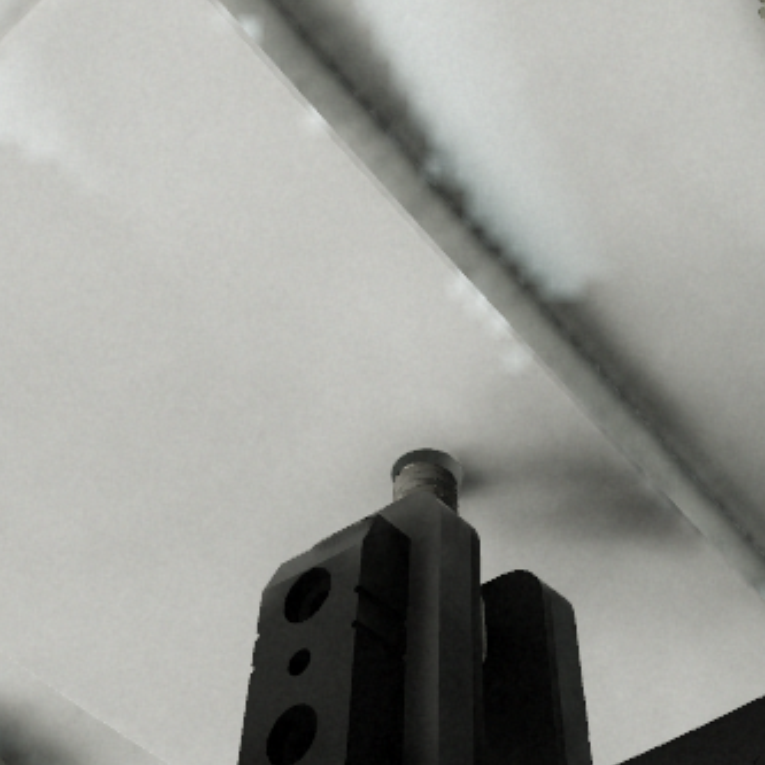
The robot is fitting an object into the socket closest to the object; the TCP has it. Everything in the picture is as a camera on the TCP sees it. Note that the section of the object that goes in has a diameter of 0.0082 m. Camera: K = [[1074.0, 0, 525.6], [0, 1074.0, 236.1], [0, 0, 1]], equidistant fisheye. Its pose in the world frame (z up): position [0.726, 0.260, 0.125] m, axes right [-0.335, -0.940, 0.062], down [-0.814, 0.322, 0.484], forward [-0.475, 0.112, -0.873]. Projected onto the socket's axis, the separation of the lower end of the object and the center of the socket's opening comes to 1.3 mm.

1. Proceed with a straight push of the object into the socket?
Yes. It's lined up and straight, so guide it straight in.
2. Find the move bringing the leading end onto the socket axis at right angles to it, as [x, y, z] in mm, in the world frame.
[-0.1, -0.2, 0.0]
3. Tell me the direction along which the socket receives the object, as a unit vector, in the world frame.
[0.00, 0.00, -1.00]
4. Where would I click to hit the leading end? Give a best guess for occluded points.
(425, 483)
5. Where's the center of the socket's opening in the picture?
(427, 476)
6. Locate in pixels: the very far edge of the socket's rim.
(426, 501)
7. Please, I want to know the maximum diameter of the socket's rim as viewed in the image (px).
69 px
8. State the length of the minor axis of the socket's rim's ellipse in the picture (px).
51 px
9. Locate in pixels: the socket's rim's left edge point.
(392, 475)
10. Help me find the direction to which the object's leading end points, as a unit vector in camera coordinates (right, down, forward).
[-0.08, -0.51, 0.86]
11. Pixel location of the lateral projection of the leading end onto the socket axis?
(427, 482)
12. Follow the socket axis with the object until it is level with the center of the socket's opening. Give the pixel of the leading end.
(425, 476)
